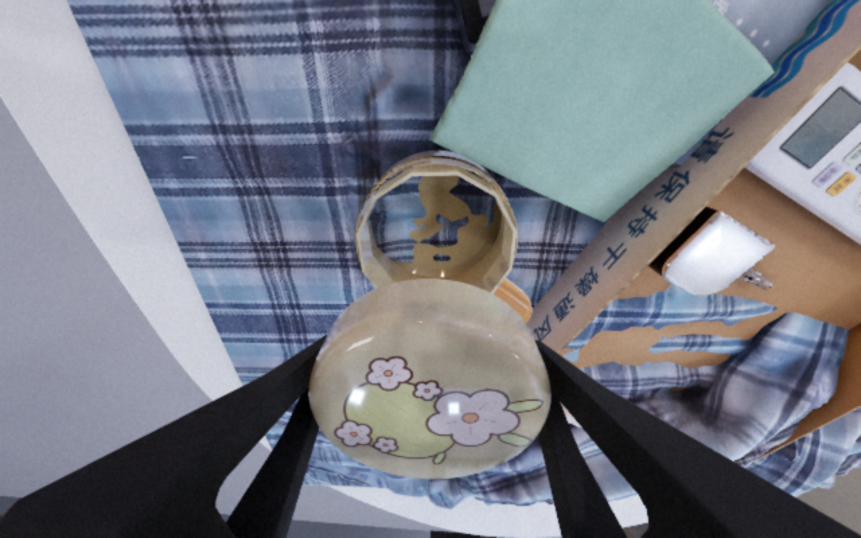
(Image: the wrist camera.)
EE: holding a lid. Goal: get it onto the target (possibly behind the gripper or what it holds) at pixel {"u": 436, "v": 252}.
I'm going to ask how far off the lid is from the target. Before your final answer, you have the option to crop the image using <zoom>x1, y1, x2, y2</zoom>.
<zoom>200, 0, 690, 490</zoom>
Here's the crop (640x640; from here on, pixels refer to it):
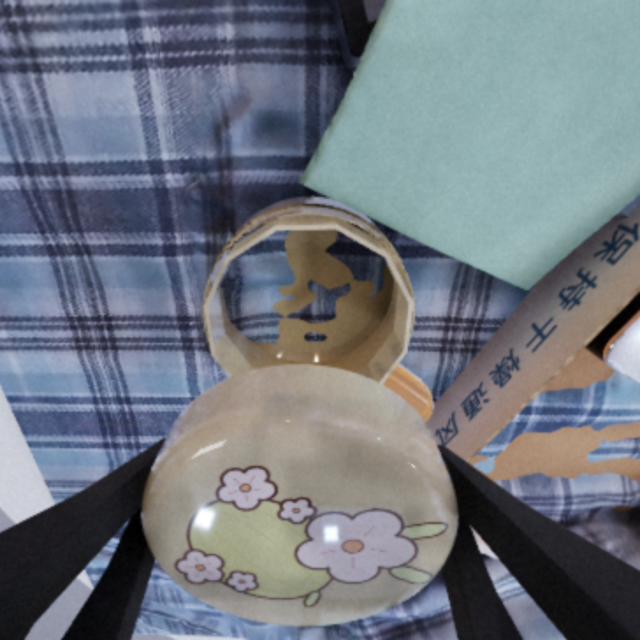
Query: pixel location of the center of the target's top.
(308, 329)
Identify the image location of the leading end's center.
(300, 482)
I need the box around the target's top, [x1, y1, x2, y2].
[205, 223, 413, 411]
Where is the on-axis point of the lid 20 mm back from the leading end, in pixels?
(298, 550)
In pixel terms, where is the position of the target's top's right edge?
(412, 331)
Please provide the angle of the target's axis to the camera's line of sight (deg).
26°
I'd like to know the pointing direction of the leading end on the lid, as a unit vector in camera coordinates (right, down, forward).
[0.02, -0.47, 0.88]
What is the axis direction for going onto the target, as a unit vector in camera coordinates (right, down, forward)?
[0.02, -0.48, 0.88]
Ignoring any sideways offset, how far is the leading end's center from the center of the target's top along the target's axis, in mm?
40 mm
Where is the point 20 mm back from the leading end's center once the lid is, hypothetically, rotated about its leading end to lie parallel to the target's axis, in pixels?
(298, 551)
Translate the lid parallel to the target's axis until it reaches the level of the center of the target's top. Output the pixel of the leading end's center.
(302, 397)
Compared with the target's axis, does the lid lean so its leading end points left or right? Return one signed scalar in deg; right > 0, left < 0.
0
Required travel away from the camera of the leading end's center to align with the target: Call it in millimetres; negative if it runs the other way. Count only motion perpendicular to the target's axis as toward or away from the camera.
-27
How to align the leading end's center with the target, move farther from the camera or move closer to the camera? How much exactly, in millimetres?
Closer, 27 mm
